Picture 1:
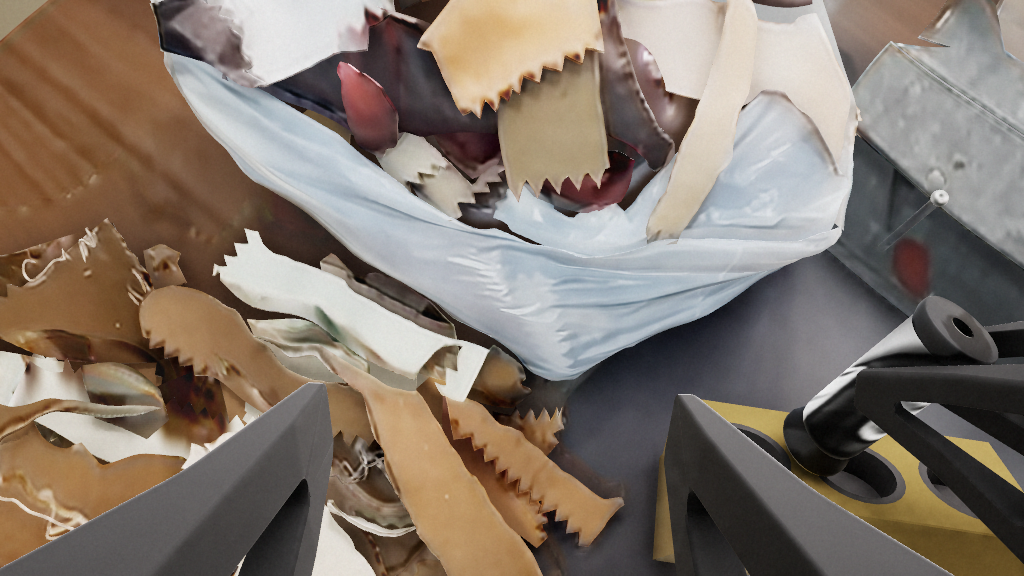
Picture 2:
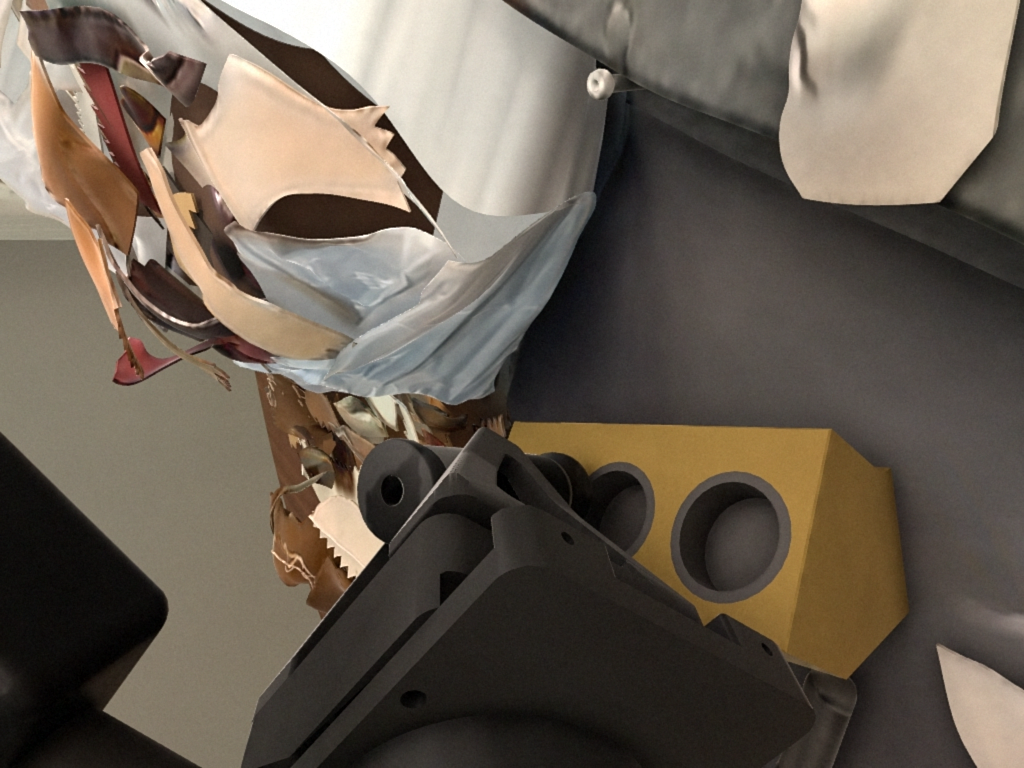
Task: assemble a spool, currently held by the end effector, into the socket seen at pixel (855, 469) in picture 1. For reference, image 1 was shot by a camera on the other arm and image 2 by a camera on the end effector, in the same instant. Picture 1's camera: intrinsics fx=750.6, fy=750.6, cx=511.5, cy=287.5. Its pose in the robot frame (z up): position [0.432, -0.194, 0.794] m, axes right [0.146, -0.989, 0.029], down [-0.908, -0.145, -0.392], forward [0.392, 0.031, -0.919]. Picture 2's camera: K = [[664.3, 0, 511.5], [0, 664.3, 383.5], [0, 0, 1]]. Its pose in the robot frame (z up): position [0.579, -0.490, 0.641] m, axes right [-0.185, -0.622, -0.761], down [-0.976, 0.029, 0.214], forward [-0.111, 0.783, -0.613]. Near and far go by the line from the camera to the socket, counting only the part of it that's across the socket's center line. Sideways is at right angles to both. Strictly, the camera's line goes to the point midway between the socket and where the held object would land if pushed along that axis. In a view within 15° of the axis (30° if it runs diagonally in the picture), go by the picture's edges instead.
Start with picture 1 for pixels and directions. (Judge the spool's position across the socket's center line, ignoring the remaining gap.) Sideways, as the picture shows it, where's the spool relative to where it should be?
Too far left
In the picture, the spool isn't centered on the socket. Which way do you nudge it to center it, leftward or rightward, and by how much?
Rightward, 18.5 mm
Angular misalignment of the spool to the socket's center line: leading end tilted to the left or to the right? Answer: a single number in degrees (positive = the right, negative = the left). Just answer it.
-22
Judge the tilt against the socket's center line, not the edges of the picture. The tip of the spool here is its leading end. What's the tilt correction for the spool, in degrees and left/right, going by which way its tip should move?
22° right
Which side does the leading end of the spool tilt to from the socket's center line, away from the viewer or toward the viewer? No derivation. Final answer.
Away
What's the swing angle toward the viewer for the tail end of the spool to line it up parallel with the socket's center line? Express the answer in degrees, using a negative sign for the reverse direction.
-9
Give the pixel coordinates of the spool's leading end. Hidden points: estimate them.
(810, 445)
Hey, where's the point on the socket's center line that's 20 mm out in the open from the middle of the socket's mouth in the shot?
(871, 431)
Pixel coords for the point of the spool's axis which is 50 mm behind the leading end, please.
(896, 379)
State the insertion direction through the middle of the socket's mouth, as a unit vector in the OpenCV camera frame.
[-0.11, 0.87, 0.48]
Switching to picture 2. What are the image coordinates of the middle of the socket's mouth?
(608, 514)
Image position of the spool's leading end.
(559, 494)
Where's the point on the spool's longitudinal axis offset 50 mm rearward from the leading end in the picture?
(470, 492)
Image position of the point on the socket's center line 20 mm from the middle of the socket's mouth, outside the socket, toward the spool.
(568, 494)
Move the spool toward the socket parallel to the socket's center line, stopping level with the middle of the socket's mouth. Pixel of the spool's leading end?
(571, 500)
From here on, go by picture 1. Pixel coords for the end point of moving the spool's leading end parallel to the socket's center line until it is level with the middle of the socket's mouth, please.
(805, 457)
